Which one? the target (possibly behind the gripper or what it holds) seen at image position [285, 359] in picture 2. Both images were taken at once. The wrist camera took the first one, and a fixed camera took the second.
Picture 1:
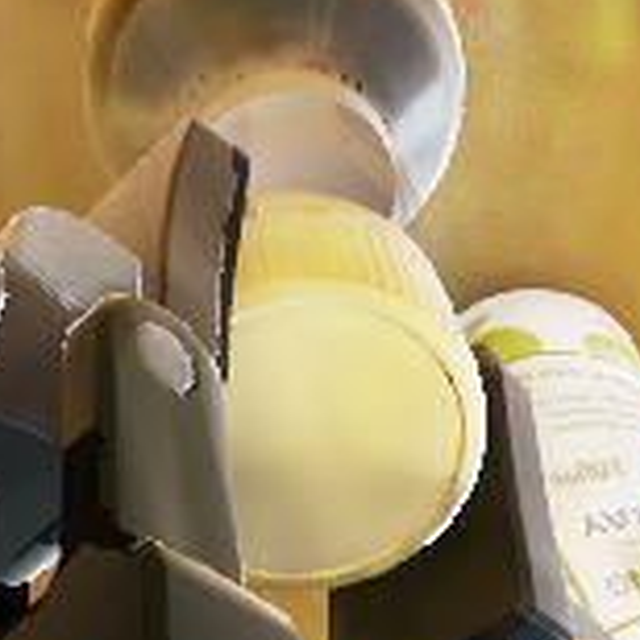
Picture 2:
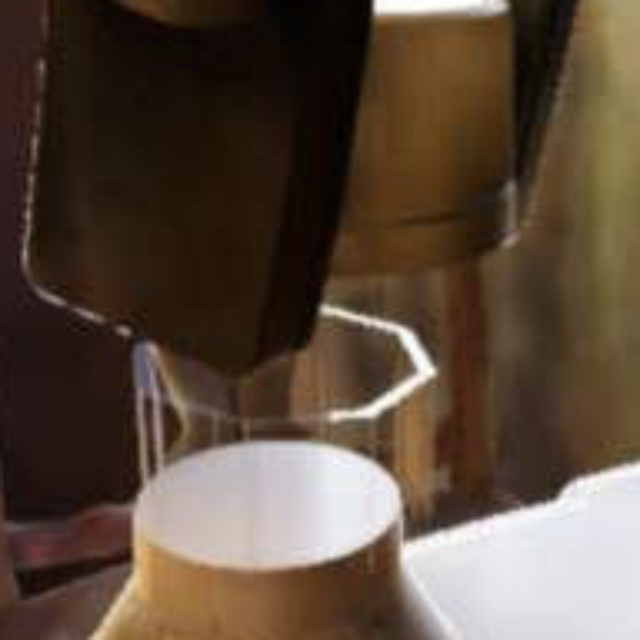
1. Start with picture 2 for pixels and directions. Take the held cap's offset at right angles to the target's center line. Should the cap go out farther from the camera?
Yes
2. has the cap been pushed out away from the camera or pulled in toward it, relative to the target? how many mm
pulled in toward the camera, 2 mm
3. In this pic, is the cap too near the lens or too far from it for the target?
Too near
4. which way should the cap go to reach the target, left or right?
left
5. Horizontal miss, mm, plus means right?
4 mm
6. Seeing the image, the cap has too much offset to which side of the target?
The right
